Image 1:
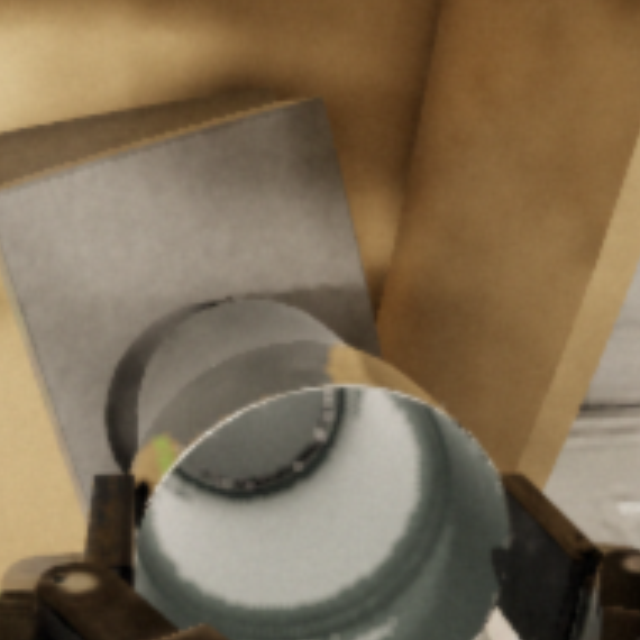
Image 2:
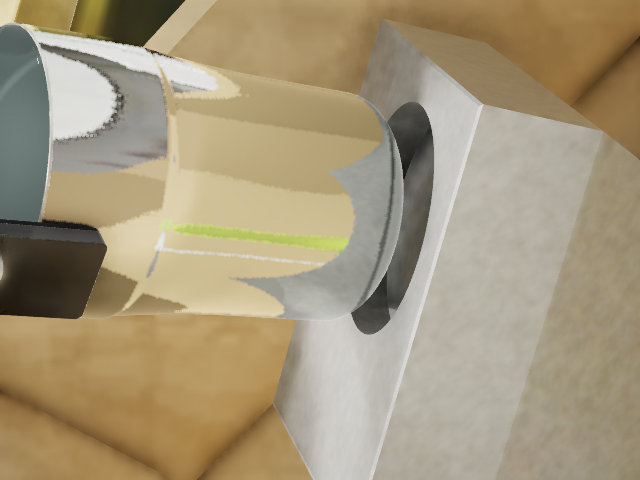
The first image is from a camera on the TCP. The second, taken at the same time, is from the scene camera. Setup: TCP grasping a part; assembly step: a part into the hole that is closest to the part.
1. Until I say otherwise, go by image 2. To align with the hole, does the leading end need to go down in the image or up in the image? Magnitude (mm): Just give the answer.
Down, 0.4 mm

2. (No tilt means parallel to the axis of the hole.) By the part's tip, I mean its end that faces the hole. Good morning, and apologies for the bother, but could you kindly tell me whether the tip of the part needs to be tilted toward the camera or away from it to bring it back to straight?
Toward

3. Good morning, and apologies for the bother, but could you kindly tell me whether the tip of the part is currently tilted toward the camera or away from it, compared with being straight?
Away

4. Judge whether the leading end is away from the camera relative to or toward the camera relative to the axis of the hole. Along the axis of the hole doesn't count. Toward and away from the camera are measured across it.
Away

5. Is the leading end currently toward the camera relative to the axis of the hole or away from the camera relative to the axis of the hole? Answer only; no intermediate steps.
Away

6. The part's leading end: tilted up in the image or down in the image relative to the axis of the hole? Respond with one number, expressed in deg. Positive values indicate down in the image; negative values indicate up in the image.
-4

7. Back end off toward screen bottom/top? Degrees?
Toward screen bottom, 4°
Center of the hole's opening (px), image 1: [212, 409]
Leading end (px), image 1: [245, 400]
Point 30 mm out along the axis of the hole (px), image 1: [252, 441]
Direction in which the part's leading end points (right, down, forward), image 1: [-0.08, -0.30, 0.95]
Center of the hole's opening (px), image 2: [388, 217]
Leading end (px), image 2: [355, 209]
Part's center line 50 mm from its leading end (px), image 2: [179, 188]
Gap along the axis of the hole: 6.6 mm
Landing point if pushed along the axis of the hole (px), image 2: [379, 214]
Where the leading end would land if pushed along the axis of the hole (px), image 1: [236, 394]

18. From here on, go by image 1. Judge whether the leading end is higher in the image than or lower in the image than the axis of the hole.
Higher

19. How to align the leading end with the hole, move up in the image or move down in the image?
Down

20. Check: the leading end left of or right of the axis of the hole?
Right
